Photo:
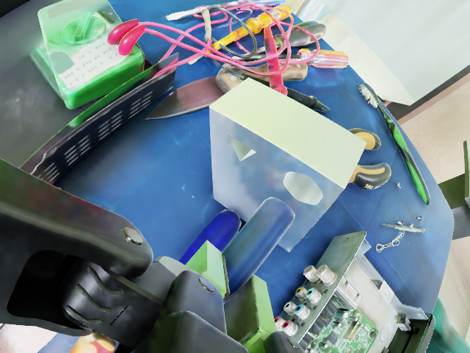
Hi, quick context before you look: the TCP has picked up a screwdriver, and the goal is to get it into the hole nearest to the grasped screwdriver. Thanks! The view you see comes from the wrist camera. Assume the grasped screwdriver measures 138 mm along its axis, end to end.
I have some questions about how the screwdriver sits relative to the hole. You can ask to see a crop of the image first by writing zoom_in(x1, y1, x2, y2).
zoom_in(210, 150, 380, 320)
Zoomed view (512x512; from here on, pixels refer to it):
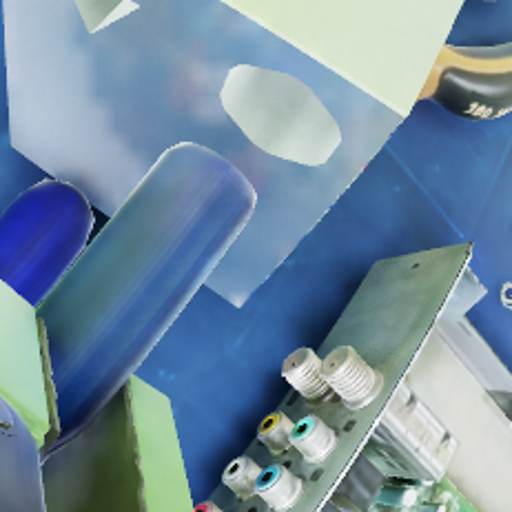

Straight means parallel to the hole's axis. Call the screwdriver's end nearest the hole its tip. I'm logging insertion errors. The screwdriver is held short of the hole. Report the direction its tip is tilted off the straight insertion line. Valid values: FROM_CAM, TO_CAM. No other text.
TO_CAM

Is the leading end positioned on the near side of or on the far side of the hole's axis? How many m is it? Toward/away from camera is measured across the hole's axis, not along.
0.0047 m to the far side

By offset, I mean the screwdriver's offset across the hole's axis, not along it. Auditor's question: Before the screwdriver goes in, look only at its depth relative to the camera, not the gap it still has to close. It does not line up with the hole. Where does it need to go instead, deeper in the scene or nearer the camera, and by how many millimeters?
Nearer the camera, 4.7 mm

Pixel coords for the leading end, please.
(219, 169)

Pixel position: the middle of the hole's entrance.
(278, 117)

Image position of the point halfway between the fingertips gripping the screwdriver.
(15, 406)

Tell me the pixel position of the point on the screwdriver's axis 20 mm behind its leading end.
(134, 281)

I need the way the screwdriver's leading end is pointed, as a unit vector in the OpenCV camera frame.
[0.63, -0.71, 0.33]

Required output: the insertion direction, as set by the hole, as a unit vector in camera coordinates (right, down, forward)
[0.61, -0.65, 0.45]

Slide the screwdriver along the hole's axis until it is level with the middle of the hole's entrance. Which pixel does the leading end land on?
(254, 122)
